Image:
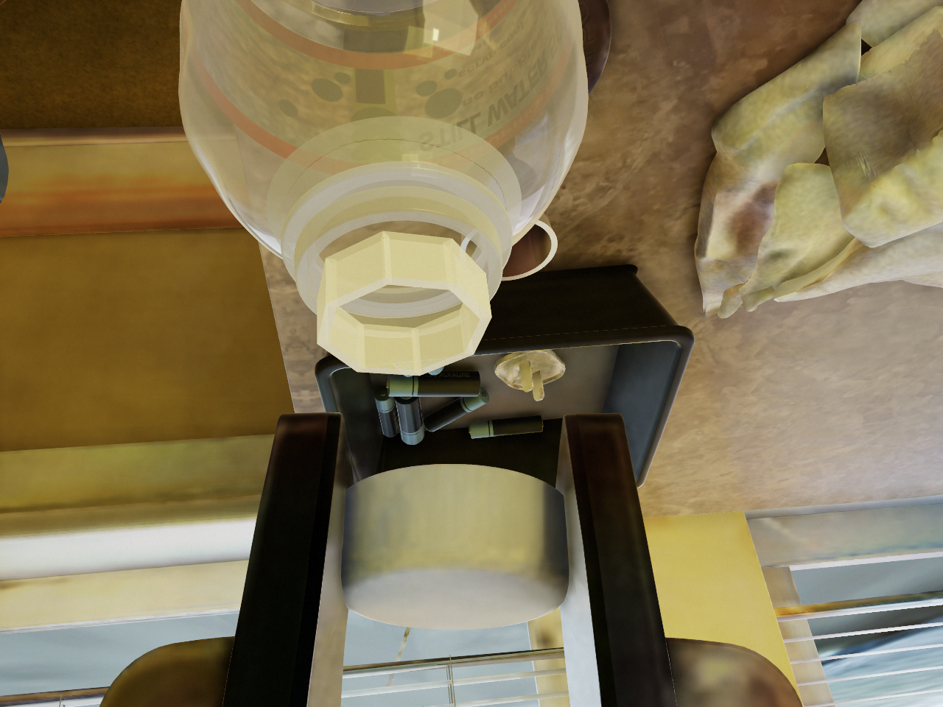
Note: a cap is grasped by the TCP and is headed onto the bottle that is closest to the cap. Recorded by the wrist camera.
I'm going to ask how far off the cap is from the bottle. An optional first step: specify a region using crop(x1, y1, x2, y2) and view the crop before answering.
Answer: crop(120, 137, 690, 707)
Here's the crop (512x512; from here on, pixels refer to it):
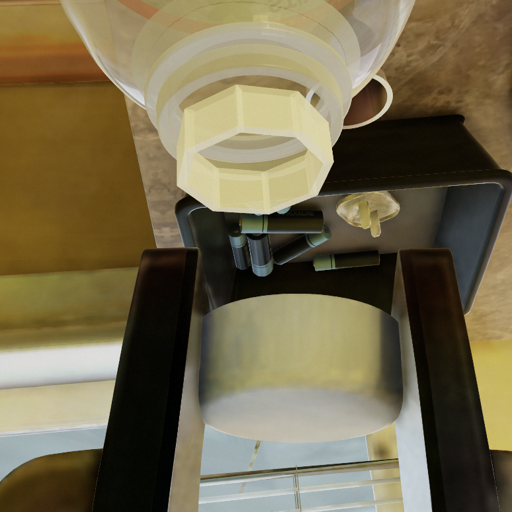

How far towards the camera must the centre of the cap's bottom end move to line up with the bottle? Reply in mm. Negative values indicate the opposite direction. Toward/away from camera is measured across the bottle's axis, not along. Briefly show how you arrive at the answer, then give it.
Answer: Leading end at (298, 336), bottle at (255, 173)
Gap along the axis ≈ 23.4 mm
Pushed straight on, it lands at (285, 191)
Its miss has a component of 20.3 px further from the camera
Scale that way ≈ 3.78 px/mm
Offset = 20.3 / 3.78 = 5.4 mm
Answer: 5.4

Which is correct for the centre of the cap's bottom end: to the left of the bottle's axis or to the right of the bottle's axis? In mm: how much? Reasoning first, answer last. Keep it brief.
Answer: Leading end at (298, 336), bottle at (255, 173)
Gap along the axis ≈ 23.4 mm
Pushed straight on, it lands at (285, 191)
Its miss has a component of 28.5 px to the right
Scale that way ≈ 6.78 px/mm
Offset = 28.5 / 6.78 = 4.2 mm
Answer: 4.2 mm right

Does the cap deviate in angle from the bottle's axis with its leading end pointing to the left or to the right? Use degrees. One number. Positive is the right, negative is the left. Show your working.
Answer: Leading end at (298, 336)
10 mm back along its center line: (297, 410)
If it were straight, that would be at (305, 410)
The difference has a component of 7.4 px to the left
At about 7.84 px/mm, that's 7.4 / 7.84 = 0.9 mm
Its back end leans asin(0.9 / 10) = 5° that way, so its leading end points to the right
Answer: 5

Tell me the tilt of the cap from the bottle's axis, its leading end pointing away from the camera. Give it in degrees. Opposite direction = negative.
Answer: -1

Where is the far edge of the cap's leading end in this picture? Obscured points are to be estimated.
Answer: (299, 372)

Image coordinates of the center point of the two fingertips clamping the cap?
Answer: (298, 293)

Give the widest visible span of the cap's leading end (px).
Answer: 210

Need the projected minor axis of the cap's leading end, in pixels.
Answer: 80

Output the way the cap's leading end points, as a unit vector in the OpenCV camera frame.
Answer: [0.00, -0.84, 0.54]

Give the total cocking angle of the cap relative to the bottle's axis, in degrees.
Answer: 5

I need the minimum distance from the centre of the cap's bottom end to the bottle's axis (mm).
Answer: 6.8
